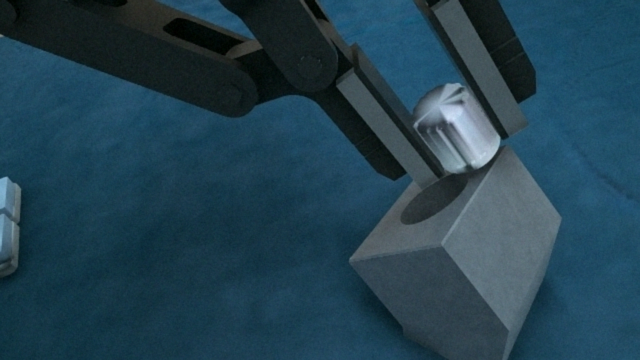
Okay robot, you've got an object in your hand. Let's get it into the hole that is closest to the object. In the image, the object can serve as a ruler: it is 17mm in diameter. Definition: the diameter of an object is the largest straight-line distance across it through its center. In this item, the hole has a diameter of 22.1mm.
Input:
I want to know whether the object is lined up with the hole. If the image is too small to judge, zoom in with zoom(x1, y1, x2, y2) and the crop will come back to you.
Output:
zoom(330, 0, 630, 300)
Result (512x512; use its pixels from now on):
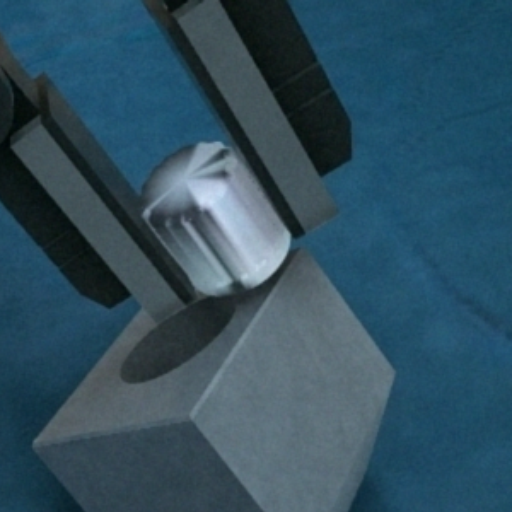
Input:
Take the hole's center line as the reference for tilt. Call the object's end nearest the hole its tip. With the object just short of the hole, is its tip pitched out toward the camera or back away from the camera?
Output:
Back away from the camera
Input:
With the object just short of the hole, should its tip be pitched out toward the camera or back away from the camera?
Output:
Out toward the camera
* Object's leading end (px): [236, 251]
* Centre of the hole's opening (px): [176, 337]
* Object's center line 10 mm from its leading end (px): [207, 212]
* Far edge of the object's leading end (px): [211, 224]
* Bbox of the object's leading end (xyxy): [186, 208, 290, 296]
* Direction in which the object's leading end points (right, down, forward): [0.62, 0.53, 0.58]
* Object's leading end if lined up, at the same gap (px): [156, 311]
